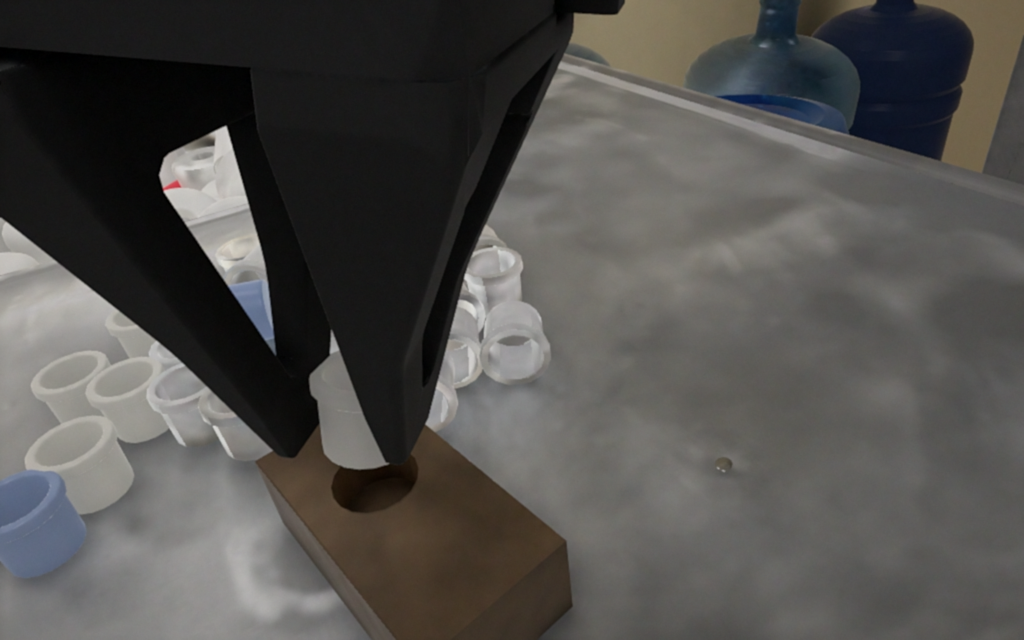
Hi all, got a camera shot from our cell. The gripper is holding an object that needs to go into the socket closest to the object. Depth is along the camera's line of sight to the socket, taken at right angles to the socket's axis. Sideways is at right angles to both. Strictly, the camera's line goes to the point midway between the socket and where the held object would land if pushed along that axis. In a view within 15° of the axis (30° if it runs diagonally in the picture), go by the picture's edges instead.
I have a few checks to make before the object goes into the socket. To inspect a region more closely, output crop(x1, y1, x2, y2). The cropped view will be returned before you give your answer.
crop(300, 390, 470, 560)
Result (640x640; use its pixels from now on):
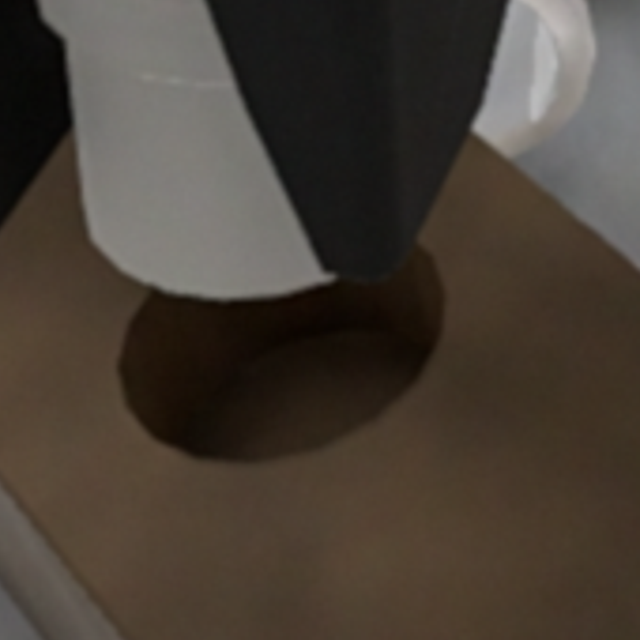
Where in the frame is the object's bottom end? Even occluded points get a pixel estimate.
(250, 204)
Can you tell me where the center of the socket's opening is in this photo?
(282, 330)
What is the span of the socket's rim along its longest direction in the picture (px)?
341 px
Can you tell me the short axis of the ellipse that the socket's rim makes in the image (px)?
232 px
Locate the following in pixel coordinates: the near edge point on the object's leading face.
(285, 299)
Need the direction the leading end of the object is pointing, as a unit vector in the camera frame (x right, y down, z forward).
[-0.06, 0.91, 0.42]
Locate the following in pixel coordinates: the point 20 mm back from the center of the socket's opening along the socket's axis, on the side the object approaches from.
(194, 58)
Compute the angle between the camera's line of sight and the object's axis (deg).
55°
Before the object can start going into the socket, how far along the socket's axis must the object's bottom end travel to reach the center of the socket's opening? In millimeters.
9.6 mm
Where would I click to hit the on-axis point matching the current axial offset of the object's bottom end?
(242, 205)
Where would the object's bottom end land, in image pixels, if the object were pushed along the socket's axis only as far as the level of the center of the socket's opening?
(290, 329)
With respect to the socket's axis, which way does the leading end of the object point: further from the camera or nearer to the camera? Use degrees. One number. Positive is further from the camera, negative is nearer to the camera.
-5
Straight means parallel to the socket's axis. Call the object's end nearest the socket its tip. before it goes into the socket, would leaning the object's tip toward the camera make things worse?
yes
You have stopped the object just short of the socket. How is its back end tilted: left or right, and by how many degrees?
Right, 12°
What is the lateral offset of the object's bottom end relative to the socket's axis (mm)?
0.4 mm
